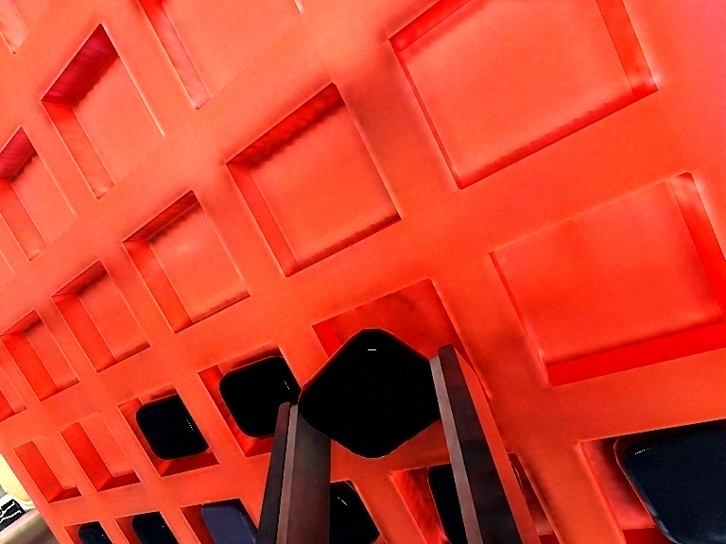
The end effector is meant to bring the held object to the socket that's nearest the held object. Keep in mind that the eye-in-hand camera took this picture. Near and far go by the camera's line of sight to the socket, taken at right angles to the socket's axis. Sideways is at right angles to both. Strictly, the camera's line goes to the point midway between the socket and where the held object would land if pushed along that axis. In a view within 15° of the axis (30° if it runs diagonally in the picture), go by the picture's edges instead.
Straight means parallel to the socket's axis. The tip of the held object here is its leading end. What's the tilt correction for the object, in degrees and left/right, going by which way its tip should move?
12.4° right

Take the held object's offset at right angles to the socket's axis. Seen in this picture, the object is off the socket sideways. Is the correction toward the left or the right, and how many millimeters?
Toward the right, 2.6 mm

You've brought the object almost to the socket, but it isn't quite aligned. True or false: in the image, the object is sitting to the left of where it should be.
True

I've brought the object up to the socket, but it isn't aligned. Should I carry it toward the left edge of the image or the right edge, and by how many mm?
The right edge, 2.6 mm

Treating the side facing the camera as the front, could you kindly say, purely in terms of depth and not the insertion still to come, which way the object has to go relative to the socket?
Toward the back

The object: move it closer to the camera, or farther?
Farther

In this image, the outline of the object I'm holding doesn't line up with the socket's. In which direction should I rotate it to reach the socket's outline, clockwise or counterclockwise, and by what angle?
Clockwise, 22.7°.

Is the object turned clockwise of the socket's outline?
No.

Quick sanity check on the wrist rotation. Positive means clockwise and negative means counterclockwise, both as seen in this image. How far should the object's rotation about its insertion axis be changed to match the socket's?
22.7°

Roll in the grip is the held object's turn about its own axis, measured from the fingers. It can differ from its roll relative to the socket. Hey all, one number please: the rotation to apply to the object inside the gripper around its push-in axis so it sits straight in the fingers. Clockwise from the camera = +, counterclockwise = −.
22.6°

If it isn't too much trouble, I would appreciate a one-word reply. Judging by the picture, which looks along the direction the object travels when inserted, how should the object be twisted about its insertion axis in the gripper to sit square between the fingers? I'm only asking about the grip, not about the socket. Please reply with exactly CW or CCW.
CW

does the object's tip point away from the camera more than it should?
no
